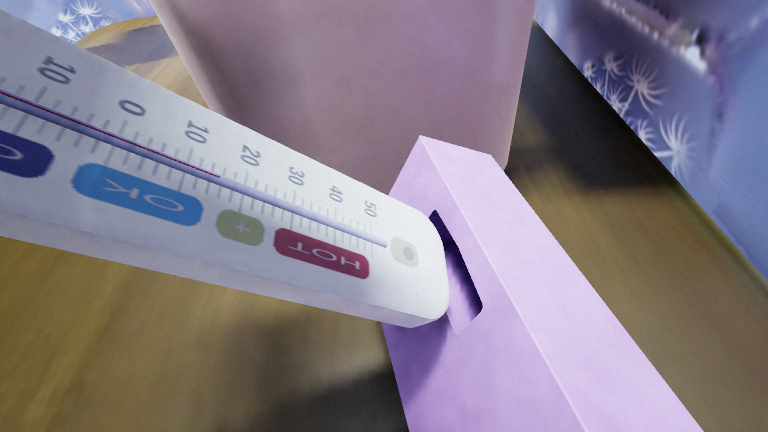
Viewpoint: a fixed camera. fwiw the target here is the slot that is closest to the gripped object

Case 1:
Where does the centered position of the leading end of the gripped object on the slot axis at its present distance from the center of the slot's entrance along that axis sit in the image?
[437, 264]
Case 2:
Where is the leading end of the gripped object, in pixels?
[436, 274]
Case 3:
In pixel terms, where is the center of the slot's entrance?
[445, 265]
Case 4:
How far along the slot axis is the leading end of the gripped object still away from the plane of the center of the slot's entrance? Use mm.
2.9 mm
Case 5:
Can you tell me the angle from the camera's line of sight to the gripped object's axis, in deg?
45
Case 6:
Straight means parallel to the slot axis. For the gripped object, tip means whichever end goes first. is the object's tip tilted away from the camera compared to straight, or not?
yes
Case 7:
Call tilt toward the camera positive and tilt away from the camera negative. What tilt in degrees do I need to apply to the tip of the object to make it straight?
+12°
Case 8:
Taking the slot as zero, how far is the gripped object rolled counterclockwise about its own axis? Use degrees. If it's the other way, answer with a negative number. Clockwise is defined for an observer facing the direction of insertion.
-17
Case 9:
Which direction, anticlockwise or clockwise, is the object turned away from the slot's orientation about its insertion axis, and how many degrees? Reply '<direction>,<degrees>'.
clockwise,17
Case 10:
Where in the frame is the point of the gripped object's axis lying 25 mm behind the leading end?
[364, 248]
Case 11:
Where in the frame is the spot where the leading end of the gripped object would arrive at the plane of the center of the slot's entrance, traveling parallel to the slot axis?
[445, 274]
